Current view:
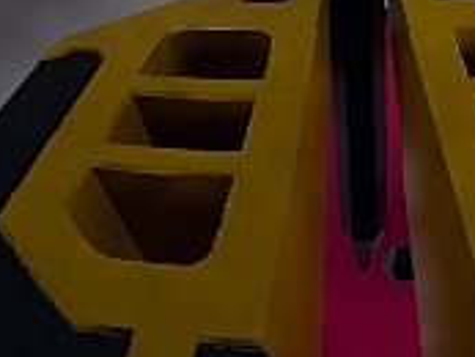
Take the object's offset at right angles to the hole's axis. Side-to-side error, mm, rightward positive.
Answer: -8 mm
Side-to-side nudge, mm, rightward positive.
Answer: 8 mm
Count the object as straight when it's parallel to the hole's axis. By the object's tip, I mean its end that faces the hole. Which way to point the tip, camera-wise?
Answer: Away from the camera.
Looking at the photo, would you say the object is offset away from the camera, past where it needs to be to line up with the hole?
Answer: No
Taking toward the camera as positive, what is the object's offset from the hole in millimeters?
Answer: 4 mm
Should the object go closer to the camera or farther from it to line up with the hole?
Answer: Farther
